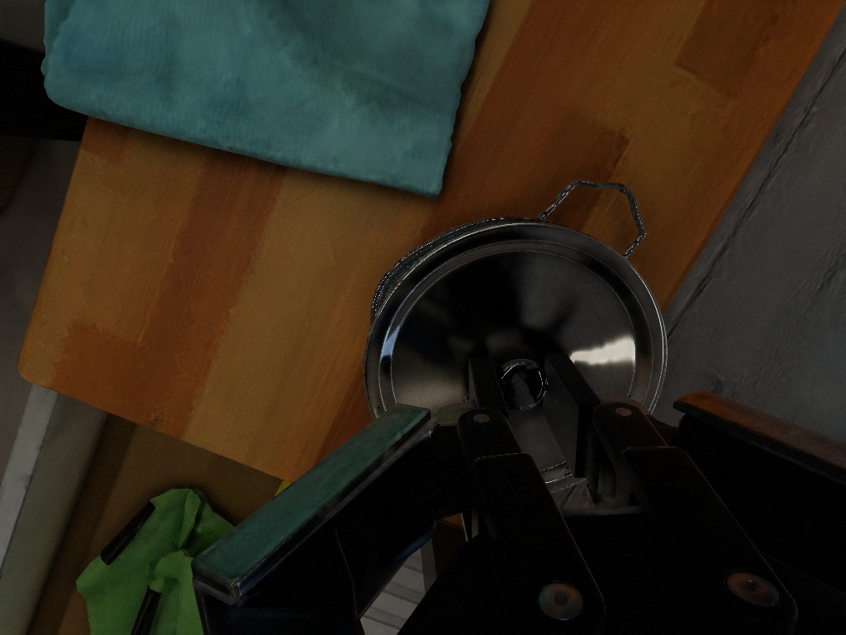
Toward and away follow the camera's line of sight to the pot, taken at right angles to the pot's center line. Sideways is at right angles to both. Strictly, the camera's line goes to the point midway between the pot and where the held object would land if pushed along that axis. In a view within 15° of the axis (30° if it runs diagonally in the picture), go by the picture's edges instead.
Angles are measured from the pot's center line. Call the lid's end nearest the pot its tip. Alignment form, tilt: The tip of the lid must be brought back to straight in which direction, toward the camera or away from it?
The tip must be brought back 4° away from the camera.
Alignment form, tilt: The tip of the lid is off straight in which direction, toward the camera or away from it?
The tip is off straight by 4° toward the camera.
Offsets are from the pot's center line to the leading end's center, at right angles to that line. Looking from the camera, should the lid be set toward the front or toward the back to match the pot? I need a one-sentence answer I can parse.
It should be set toward the back.
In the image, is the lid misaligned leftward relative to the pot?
Yes
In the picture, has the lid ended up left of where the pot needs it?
Yes
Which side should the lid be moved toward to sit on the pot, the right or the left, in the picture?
right
